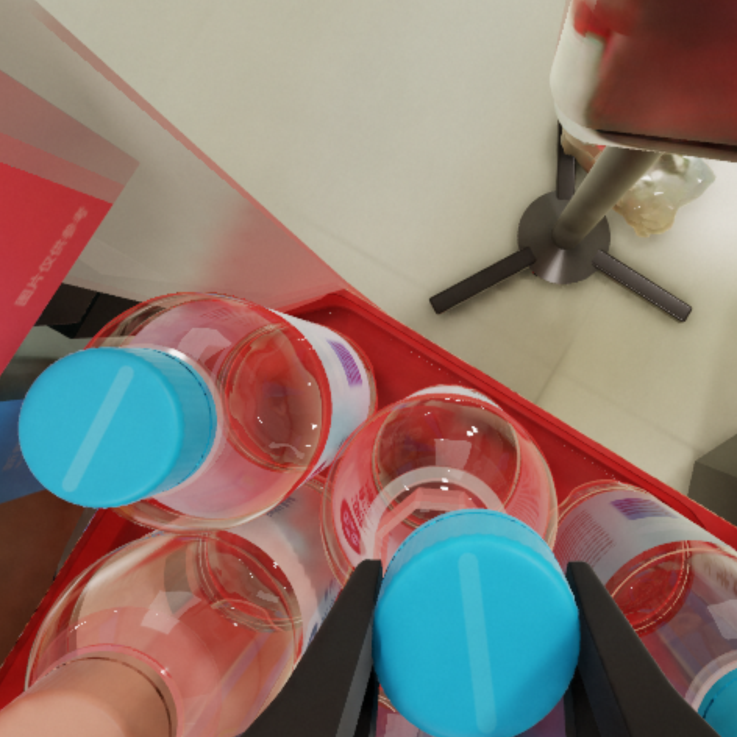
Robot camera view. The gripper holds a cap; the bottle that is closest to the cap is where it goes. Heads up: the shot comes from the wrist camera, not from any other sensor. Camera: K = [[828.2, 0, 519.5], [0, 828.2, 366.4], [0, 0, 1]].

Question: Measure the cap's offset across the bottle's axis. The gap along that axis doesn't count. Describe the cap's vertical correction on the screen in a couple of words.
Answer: Move it up

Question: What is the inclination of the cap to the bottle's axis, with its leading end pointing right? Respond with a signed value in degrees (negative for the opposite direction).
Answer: 0

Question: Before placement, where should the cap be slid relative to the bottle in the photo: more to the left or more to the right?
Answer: It should be slid more to the left.

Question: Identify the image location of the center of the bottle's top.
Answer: (433, 563)

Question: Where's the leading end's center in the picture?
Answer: (473, 601)

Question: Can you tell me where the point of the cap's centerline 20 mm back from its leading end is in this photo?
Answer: (477, 641)

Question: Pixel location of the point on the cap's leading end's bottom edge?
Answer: (473, 693)

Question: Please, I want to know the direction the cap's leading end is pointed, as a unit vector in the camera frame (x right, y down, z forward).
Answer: [-0.08, 0.01, 1.00]

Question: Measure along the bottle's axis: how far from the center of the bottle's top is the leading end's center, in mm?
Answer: Unclear from nearly end-on: about 11 to 28 mm. A look from the side would settle it.

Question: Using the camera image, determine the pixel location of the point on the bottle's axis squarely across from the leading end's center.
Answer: (429, 595)

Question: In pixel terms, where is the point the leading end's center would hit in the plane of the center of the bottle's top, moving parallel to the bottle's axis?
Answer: (471, 567)

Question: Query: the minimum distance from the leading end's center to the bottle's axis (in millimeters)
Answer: 7 mm
